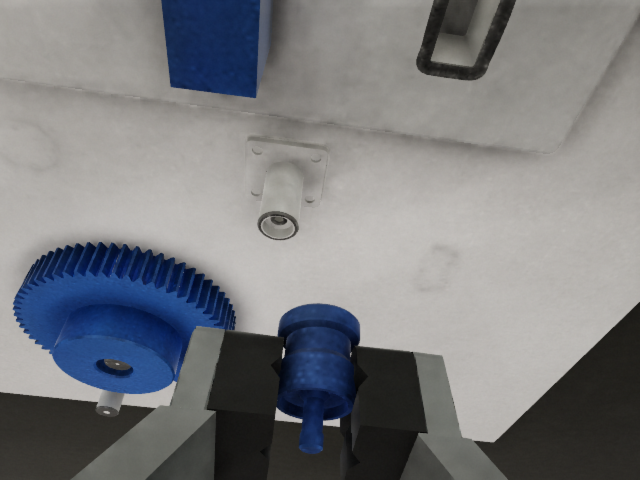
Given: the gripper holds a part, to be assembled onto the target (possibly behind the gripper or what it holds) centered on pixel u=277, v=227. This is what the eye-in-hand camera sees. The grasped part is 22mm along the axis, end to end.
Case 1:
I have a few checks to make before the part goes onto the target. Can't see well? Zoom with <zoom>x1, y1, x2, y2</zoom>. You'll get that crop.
<zoom>130, 130, 480, 480</zoom>
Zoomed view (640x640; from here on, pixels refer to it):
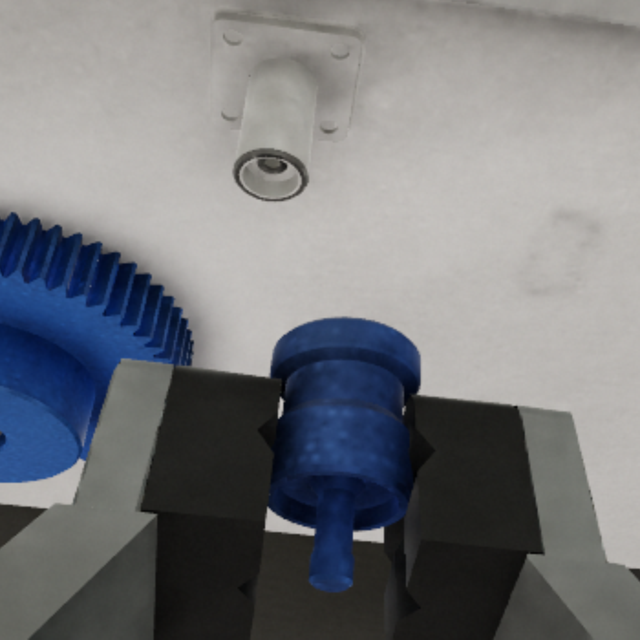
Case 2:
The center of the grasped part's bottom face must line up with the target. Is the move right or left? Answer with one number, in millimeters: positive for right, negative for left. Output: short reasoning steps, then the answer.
Leading end at (346, 355), target at (270, 178)
Gap along the axis ≈ 20.8 mm
Pushed straight on, it lands at (356, 195)
Its miss has a component of 88.0 px right
Scale that way ≈ 9.02 px/mm
Offset = 88.0 / 9.02 = 9.8 mm
=> -9.8
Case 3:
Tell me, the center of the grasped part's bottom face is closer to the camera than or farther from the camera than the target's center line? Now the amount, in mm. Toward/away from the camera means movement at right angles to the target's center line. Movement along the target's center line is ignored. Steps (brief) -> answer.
Leading end at (346, 355), target at (270, 178)
Gap along the axis ≈ 20.8 mm
Pushed straight on, it lands at (356, 195)
Its miss has a component of 7.7 px farther from the camera
Scale that way ≈ 6.01 px/mm
Offset = 7.7 / 6.01 = 1.3 mm
=> Farther, 1.3 mm
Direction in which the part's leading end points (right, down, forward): [0.05, -0.75, 0.66]
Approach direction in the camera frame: [0.05, -0.75, 0.66]
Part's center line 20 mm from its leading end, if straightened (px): (333, 560)
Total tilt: 0 deg
